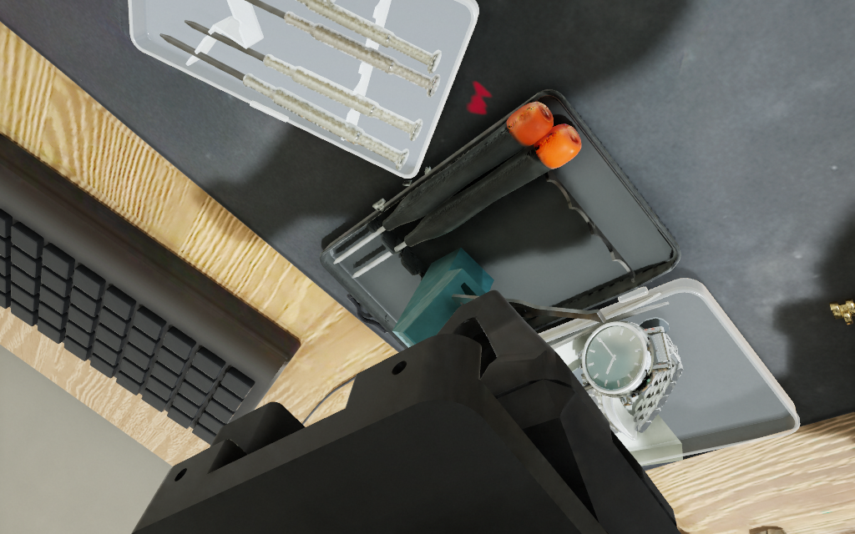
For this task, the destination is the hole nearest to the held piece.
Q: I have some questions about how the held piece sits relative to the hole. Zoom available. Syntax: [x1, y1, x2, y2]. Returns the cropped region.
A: [390, 250, 490, 350]
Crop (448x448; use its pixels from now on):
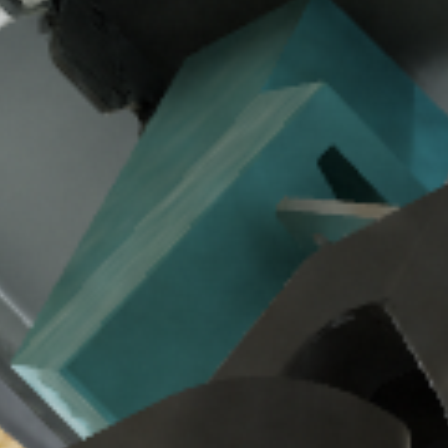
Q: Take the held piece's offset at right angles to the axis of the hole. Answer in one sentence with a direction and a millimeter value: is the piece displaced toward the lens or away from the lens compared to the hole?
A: It is displaced 5.5 mm toward the lens.
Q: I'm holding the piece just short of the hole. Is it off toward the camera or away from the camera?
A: It's off toward the camera.
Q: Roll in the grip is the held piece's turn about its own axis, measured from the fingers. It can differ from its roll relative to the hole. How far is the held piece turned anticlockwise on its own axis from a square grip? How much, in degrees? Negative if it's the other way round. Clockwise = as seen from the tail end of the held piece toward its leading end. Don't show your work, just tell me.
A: 0
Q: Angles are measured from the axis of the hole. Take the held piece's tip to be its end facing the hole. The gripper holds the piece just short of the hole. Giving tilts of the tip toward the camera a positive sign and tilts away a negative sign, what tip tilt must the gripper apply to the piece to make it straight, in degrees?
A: -14°
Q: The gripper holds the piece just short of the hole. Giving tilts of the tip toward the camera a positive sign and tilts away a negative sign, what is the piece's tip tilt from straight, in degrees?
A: +14°
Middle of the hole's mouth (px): (356, 195)
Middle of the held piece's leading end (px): (297, 234)
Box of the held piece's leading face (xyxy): [266, 196, 328, 272]
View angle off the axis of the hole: 22°
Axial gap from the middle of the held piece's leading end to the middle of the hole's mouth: 1.4 mm
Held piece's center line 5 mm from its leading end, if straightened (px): (321, 234)
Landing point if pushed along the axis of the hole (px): (291, 235)
